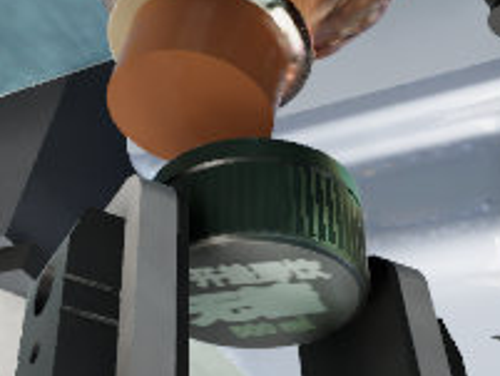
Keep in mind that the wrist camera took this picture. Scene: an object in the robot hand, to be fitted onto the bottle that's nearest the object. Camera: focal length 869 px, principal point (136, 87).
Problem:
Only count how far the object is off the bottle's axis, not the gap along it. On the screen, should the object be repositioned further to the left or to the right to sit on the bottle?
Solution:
It should be repositioned further to the left.
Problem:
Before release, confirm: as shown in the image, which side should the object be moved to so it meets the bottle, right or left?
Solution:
Left
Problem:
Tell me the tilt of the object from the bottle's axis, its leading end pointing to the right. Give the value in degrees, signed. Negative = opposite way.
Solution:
-10.2
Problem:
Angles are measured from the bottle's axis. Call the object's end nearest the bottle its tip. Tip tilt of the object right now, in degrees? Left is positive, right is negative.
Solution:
+10.2°
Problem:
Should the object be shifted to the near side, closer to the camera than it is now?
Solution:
Yes
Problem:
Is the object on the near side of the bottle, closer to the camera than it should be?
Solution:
No
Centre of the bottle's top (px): (188, 113)
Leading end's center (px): (250, 203)
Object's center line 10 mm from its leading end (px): (253, 263)
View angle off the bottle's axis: 48.7 degrees
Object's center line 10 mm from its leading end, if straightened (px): (240, 261)
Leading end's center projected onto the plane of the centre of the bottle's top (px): (258, 159)
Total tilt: 10.2 degrees
